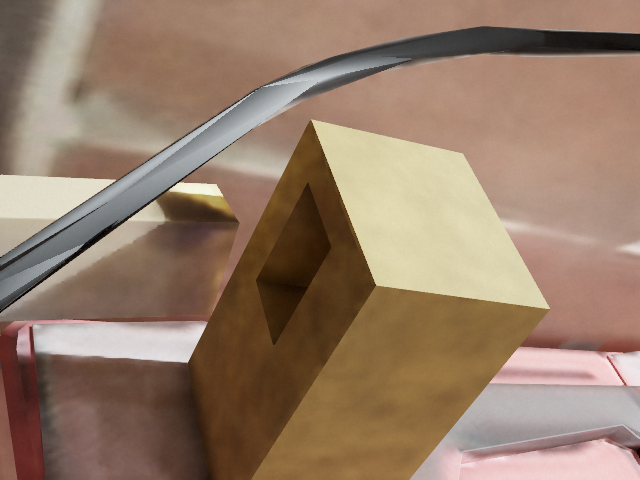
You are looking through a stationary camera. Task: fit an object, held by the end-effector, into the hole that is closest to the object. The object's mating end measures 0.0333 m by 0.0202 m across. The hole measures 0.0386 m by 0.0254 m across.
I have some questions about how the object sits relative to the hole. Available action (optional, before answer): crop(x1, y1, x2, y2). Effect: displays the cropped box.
crop(90, 30, 460, 400)
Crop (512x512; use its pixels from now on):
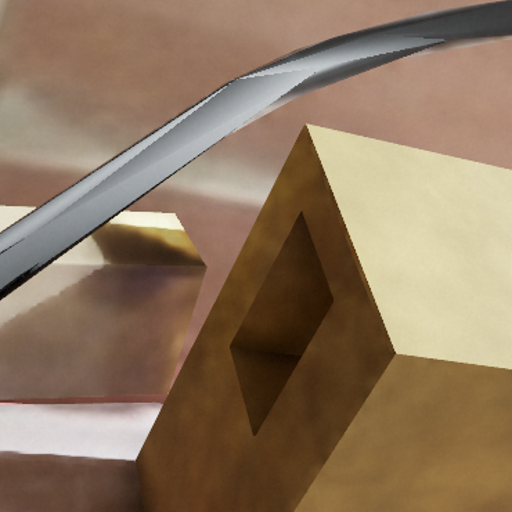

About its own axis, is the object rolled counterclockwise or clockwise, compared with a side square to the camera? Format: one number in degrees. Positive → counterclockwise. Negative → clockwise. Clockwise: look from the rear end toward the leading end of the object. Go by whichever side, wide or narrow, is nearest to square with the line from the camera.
-35

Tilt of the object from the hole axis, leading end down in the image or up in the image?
Up

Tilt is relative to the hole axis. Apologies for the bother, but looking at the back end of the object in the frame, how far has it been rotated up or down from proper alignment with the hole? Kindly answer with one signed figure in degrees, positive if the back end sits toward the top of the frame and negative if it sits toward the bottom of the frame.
-7°

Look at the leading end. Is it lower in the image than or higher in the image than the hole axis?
Higher

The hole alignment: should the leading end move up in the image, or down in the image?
Down

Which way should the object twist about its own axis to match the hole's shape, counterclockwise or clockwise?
Clockwise

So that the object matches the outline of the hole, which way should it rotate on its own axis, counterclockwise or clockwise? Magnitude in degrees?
Clockwise, 9°

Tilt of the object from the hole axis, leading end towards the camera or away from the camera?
Away

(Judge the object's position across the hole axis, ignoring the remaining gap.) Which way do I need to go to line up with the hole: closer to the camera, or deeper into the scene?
Closer to the camera.

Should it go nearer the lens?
Yes

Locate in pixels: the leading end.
[172, 305]

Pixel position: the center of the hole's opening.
[277, 325]

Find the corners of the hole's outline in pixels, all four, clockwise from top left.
[301, 209], [334, 300], [253, 438], [229, 346]

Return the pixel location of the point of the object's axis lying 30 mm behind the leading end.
[32, 303]

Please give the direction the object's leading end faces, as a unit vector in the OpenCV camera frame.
[0.87, 0.02, 0.50]

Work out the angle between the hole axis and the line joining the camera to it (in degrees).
65°

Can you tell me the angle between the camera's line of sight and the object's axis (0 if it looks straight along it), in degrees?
67°

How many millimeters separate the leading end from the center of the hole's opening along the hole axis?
11.9 mm

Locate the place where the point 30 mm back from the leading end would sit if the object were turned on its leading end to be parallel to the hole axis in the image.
[32, 285]

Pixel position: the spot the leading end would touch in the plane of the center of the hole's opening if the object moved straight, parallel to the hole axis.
[223, 312]
